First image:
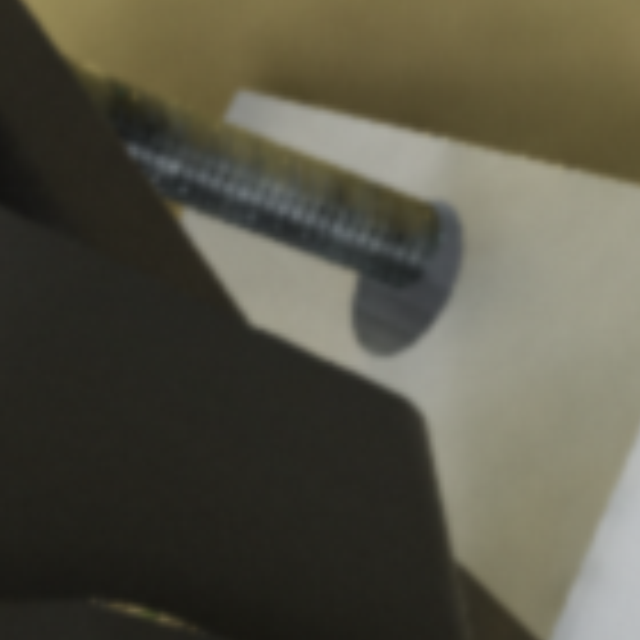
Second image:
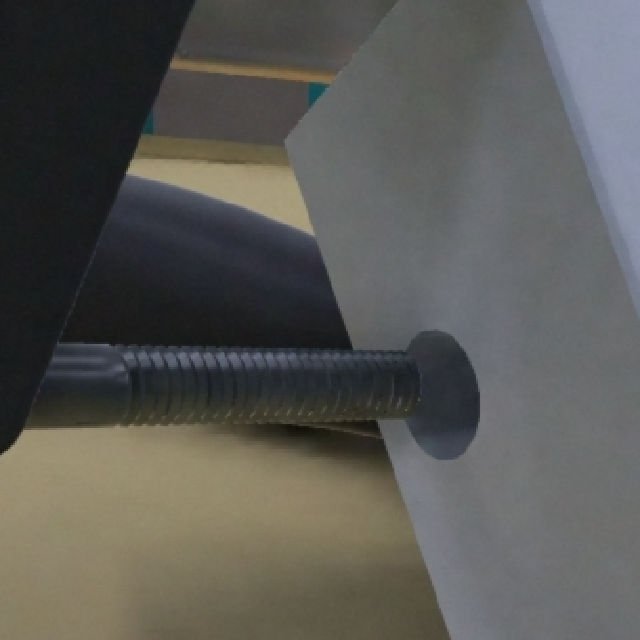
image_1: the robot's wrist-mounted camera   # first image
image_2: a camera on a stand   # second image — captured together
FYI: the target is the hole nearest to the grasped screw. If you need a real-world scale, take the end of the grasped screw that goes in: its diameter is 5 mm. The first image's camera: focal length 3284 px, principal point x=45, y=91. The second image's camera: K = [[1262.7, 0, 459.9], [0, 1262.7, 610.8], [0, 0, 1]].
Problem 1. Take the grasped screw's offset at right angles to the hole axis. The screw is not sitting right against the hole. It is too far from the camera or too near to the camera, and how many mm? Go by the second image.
Too far from the camera, by 2.0 mm.
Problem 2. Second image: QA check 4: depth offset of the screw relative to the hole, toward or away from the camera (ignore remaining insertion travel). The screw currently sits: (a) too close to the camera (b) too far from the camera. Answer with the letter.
b
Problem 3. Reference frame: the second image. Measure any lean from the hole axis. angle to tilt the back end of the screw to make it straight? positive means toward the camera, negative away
-3.0°
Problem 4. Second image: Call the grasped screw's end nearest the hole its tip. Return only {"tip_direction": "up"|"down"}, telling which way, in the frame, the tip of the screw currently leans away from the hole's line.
{"tip_direction": "down"}
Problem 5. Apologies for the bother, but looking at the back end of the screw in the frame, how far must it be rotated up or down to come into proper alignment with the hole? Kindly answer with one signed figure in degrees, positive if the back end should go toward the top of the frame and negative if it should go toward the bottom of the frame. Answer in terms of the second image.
-6.1°
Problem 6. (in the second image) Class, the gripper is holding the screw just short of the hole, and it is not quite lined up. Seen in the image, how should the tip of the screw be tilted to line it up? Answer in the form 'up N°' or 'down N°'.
up 6.1°
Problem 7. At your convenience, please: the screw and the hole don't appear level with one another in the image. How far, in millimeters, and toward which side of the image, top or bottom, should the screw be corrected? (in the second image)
Toward the bottom, 1.1 mm
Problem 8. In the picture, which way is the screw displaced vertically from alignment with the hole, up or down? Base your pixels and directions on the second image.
Up
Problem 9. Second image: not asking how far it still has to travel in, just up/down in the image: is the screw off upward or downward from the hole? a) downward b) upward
b
